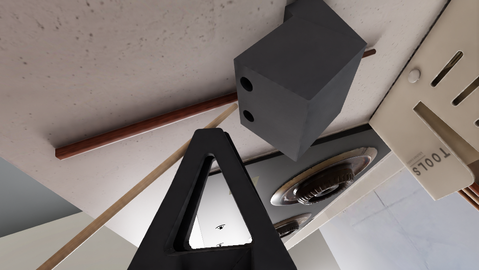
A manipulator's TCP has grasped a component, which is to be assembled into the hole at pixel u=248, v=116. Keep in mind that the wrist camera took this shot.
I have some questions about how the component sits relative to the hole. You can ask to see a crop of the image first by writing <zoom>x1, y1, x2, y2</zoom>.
<zoom>200, 70, 300, 170</zoom>
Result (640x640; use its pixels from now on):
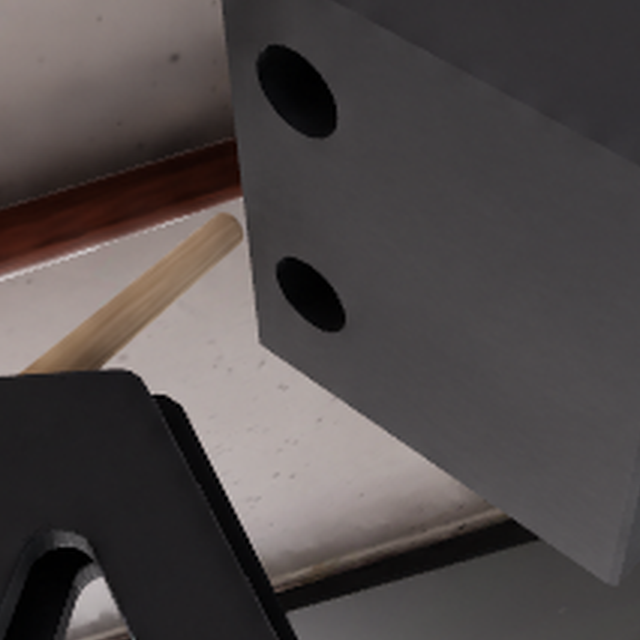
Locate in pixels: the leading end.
[234, 223]
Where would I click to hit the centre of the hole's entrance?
[310, 295]
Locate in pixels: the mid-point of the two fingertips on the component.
[75, 390]
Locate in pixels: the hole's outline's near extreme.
[327, 281]
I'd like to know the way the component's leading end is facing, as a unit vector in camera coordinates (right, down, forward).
[0.72, -0.65, 0.25]
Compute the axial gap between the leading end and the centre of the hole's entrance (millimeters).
4.6 mm
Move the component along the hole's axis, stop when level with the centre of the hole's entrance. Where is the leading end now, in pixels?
[269, 194]
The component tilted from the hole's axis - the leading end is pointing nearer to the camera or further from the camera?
nearer
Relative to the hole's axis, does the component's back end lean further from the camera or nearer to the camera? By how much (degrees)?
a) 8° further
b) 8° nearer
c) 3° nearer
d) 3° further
a
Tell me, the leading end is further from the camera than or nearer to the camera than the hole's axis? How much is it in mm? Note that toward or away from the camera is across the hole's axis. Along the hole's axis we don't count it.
nearer, 6.8 mm
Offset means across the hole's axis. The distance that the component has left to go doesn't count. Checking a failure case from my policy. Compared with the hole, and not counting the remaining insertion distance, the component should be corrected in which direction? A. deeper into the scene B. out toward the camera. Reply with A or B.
A
